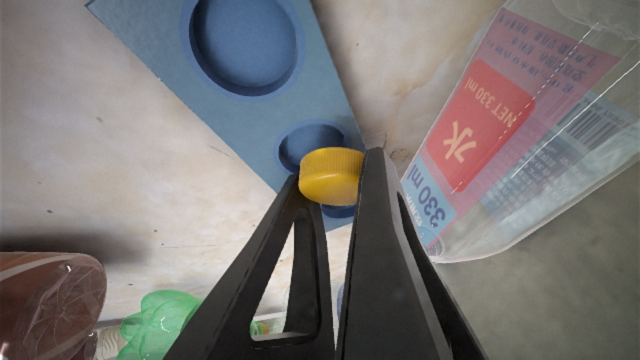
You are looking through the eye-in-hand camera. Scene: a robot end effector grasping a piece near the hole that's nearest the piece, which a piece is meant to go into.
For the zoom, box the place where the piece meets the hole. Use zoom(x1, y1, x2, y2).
zoom(260, 60, 440, 240)
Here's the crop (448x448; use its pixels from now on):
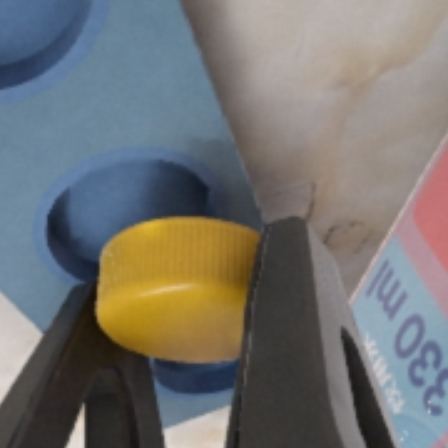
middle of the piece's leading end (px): (192, 268)
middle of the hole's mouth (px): (132, 229)
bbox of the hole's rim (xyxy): [45, 158, 216, 288]
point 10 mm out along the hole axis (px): (141, 268)
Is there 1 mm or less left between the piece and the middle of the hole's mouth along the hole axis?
no
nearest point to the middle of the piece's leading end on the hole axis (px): (147, 294)
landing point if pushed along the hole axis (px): (173, 205)
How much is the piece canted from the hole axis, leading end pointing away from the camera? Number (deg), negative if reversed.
-12
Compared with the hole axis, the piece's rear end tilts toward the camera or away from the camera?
away
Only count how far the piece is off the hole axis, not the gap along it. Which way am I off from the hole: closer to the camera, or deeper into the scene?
Closer to the camera.
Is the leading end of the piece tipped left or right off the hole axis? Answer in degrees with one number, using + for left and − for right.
-17
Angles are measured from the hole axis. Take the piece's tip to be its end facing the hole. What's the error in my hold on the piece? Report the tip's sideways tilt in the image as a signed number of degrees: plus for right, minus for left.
17°
